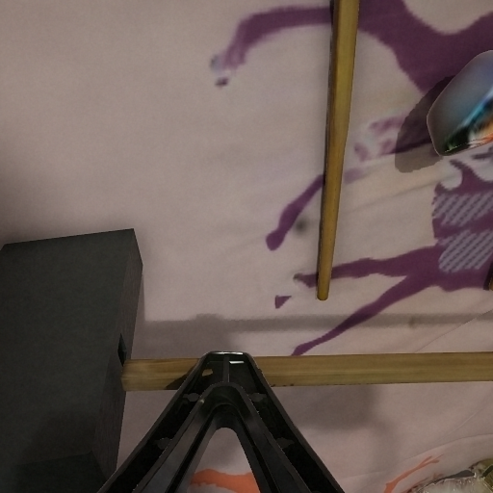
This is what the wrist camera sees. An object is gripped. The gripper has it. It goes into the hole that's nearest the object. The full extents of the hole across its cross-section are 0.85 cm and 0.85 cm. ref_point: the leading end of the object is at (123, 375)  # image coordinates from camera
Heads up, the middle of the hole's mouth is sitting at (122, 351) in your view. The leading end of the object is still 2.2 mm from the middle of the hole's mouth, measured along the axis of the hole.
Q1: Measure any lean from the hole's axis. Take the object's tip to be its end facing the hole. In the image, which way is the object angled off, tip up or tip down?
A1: Tip up

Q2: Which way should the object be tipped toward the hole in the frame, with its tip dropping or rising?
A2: dropping

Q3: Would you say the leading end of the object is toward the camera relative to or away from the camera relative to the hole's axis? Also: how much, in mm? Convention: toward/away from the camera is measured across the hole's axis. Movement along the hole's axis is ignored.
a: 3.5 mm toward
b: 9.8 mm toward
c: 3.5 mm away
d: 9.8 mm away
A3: b

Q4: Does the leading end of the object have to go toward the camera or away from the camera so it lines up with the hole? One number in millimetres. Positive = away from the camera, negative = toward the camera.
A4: +9.8
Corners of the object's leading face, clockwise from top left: (124, 358), (127, 373), (122, 392), (119, 377)
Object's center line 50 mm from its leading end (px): (300, 371)
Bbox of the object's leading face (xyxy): [119, 358, 127, 392]
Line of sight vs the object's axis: 77°
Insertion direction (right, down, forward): [-0.99, 0.13, -0.08]
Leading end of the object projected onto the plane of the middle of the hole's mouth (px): (115, 376)
